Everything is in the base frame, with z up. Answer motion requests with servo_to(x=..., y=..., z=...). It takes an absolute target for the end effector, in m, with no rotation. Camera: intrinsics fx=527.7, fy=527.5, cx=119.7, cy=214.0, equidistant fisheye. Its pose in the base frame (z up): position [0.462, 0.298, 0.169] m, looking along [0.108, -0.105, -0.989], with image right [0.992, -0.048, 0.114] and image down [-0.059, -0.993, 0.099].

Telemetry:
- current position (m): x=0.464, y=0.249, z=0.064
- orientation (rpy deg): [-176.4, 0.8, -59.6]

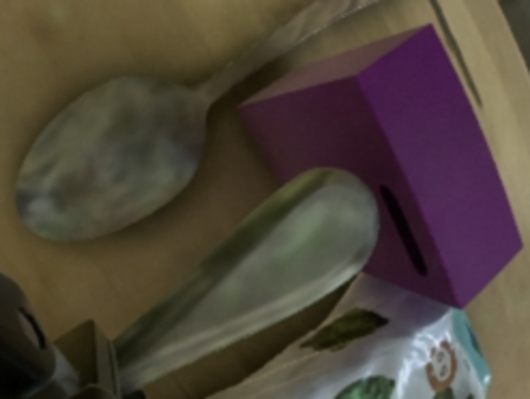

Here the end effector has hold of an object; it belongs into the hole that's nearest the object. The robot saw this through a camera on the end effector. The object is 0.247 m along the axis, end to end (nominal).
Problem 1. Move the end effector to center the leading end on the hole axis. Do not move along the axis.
servo_to(x=0.472, y=0.236, z=0.059)
